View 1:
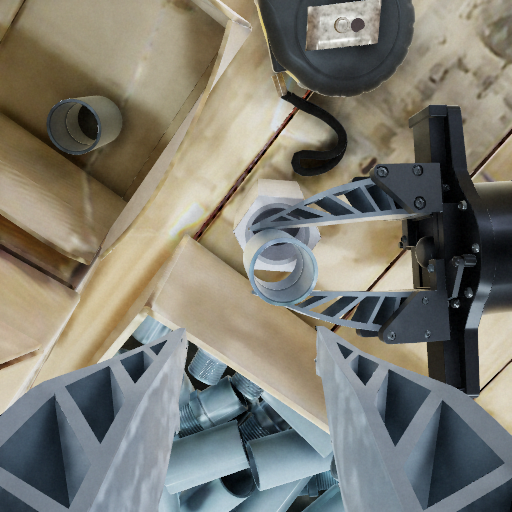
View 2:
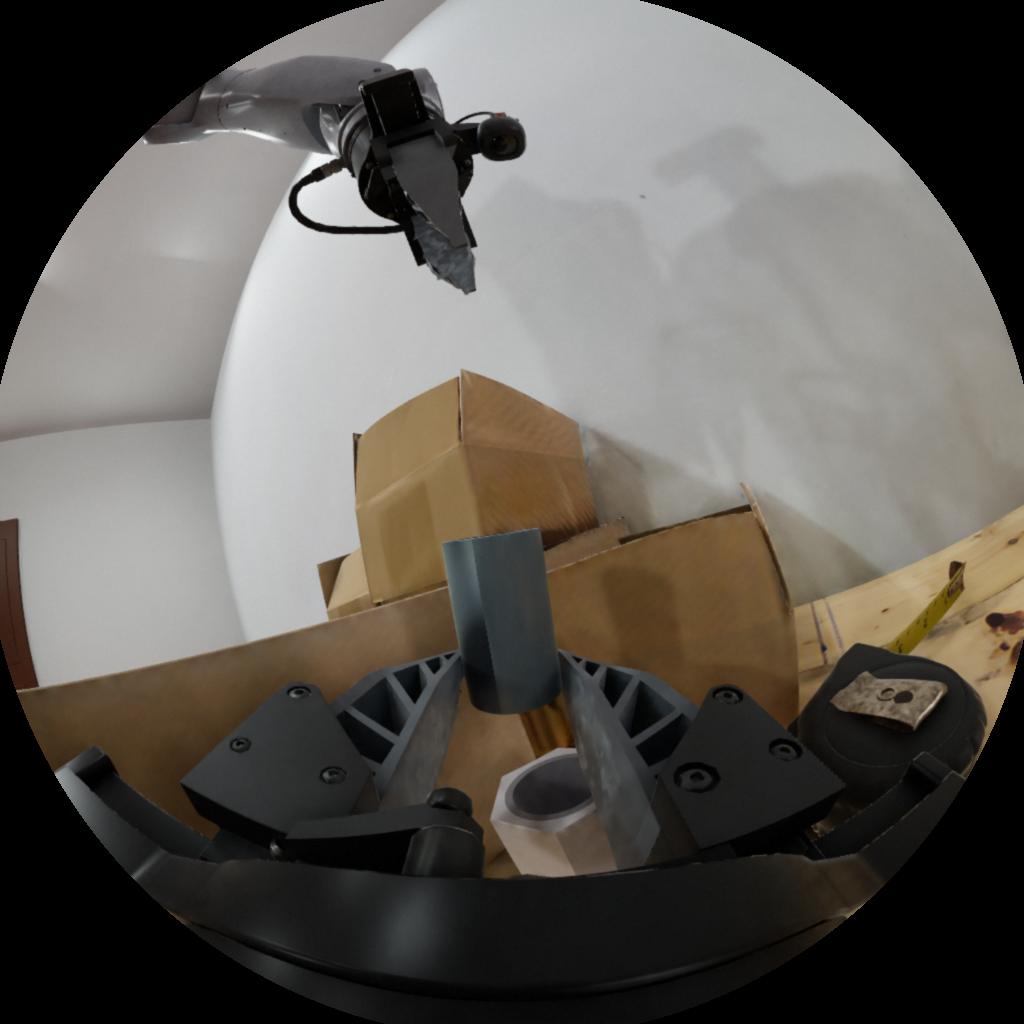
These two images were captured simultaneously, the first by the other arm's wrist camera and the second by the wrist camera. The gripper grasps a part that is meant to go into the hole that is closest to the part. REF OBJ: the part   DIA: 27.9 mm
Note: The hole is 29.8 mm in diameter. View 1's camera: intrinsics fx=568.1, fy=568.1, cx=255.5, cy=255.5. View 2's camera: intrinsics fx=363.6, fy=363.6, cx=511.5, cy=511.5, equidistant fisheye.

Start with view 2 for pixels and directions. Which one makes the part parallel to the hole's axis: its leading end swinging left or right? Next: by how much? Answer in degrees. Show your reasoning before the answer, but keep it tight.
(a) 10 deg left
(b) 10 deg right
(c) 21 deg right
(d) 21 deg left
Leading end at (515, 692)
30 mm back along its center line: (500, 598)
If it were straight, that would be at (482, 601)
The difference has a component of 17.9 px right
At about 3.47 px/mm, that's 17.9 / 3.47 = 5.2 mm
Its tail end leans asin(5.2 / 30) = 10° that way, so its leading end points left
Answer: b
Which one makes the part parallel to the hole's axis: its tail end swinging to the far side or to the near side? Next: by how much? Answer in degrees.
6 deg to the far side
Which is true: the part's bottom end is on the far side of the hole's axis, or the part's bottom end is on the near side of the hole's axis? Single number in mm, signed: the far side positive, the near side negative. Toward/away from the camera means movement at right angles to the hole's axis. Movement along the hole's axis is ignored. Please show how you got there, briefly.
View 2: leading end at (515, 692), hole at (557, 784)
View 1: leading end at (271, 257), hole at (277, 234)
Let g be the gap along the axis, d the offset away from view 2's camera, and s the offset to the right in view 2
s ≈ -1.2 mm
In view 2 it looks 30.8 mm out along the axis: 0.81 g + 0.59 d = 30.8
In view 1 it looks -4.2 mm across the axis (right is positive): -1.0 d - 0.02 s = -4.2
Solving: g = 34.9 mm, d = 4.2 mm
Answer: 4.2
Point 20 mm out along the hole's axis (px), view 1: (278, 245)
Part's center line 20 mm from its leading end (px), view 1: (276, 263)
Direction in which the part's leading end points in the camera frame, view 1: [-0.07, -0.12, 0.99]
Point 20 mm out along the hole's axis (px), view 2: (537, 736)
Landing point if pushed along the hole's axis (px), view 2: (550, 779)
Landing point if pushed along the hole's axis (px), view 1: (270, 237)
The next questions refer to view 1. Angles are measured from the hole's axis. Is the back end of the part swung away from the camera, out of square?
No
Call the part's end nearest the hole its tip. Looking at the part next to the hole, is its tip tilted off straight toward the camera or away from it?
Its tip is tilted off away from the camera.
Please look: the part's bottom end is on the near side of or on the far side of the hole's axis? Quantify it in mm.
1.4 mm to the far side
